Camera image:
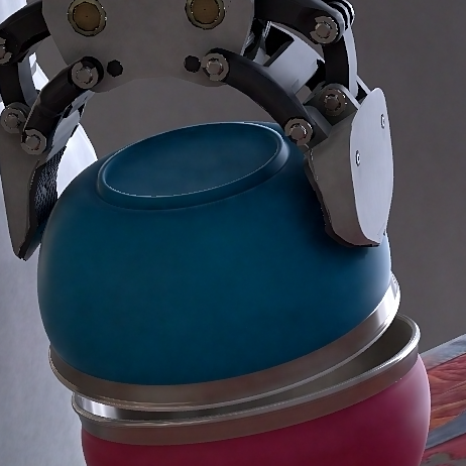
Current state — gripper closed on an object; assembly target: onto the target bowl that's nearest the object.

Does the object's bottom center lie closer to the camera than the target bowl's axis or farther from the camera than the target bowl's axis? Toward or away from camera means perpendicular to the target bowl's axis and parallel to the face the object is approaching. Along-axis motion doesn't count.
Farther

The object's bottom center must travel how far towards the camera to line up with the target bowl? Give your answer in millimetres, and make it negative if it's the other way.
2.5

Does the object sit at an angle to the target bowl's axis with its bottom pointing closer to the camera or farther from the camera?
Farther

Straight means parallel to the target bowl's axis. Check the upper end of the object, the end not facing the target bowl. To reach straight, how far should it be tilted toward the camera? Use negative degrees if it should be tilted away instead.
-12°
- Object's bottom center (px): (225, 322)
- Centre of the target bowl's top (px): (245, 359)
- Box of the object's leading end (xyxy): [50, 244, 400, 413]
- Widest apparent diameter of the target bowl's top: 355 px
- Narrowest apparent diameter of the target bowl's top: 93 px
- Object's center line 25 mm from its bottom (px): (211, 257)
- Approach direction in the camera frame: [0.18, 0.96, 0.22]
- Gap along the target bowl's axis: 13.8 mm
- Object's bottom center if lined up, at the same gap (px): (237, 321)
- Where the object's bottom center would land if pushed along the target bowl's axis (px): (232, 360)
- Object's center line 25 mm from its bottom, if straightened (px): (210, 253)
